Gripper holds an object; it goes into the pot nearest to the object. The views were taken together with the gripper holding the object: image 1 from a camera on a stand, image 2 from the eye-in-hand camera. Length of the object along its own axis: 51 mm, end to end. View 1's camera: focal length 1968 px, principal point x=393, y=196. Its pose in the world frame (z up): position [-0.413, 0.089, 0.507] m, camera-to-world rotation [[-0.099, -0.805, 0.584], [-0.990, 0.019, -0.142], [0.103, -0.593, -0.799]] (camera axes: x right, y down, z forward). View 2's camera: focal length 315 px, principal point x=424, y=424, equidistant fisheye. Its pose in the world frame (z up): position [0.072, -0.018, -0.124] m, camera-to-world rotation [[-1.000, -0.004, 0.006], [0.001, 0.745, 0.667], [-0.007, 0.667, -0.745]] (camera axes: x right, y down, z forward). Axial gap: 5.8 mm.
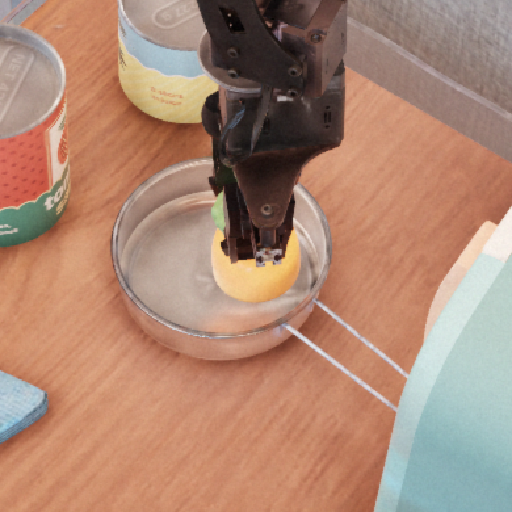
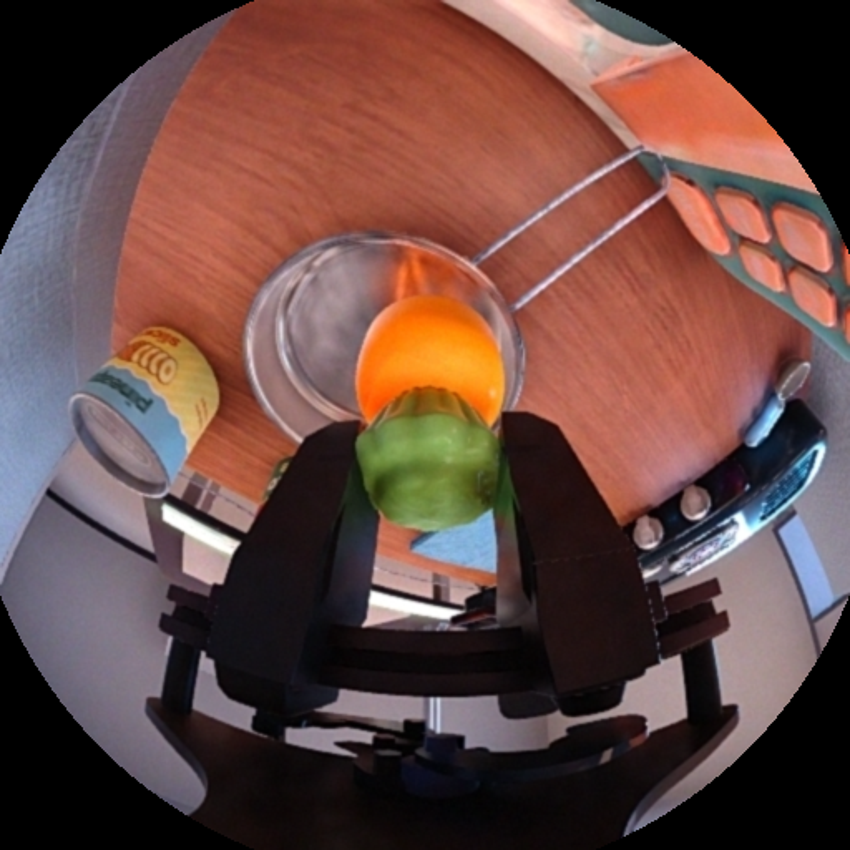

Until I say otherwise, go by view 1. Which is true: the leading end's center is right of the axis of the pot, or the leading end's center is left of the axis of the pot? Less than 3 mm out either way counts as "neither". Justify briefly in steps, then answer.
Leading end at x=256, y=267, pot at x=222, y=243
Gap along the axis ≈ 5.8 mm
Pushed straight in, it lands at x=256, y=275
Its miss has a component of 35.9 px right
Scale that way ≈ 2.27 px/mm
Offset = 35.9 / 2.27 = 15.8 mm
Final answer: right
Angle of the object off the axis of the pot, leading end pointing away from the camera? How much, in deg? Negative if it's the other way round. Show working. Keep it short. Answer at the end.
Leading end at x=256, y=267
10 mm back along its center line: x=255, y=254
If it were straight, that would be at x=257, y=254
The difference has a component of 0.1 px away from the camera
At about 1.9 px/mm, that's 0.1 / 1.9 = 0.1 mm
Its rear end leans asin(0.1 / 10) = 1° that way, so its leading end points toward the camera
Final answer: -1
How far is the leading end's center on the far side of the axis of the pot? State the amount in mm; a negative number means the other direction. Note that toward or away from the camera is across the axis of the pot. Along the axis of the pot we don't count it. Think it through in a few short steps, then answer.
View 1: leading end at x=256, y=267, pot at x=222, y=243
View 2: leading end at x=430, y=353, pot at x=377, y=381
Let g be the gap along the axis, d the offset away from view 1's camera, and s the offset to the right in view 1
s ≈ 15.8 mm
In view 1 it looks -9.9 mm out along the axis: 0.57 g + 0.82 d - 0.01 s = -9.9
In view 2 it looks 13.2 mm across the axis (right is positive): -0.99 d - 0.16 s = 13.2
Solving: g = 5.8 mm, d = -15.9 mm
Final answer: -15.9
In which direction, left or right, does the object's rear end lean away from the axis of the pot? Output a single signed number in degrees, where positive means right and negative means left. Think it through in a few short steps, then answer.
Leading end at x=256, y=267
10 mm back along its center line: x=255, y=254
If it were straight, that would be at x=257, y=254
The difference has a component of 1.8 px left
At about 2.31 px/mm, that's 1.8 / 2.31 = 0.8 mm
Its rear end leans asin(0.8 / 10) = 5° that way, so its leading end points right
Final answer: -5
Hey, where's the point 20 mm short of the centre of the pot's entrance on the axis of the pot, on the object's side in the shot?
x=223, y=216
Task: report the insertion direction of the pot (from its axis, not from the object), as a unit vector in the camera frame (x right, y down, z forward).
[-0.10, 0.59, 0.80]
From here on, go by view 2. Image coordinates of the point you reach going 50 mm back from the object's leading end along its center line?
x=427, y=509
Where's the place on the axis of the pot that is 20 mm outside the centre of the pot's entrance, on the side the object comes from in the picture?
x=368, y=421
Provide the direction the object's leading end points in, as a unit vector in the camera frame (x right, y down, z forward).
[0.02, -0.72, 0.69]
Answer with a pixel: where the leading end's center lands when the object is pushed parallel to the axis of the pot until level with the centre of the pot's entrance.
x=430, y=343
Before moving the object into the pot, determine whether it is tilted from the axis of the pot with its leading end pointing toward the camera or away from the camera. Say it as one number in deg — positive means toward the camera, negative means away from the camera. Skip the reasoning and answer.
5
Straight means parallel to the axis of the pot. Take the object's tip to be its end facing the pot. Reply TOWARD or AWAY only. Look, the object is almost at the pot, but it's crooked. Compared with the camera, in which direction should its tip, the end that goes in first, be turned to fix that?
AWAY
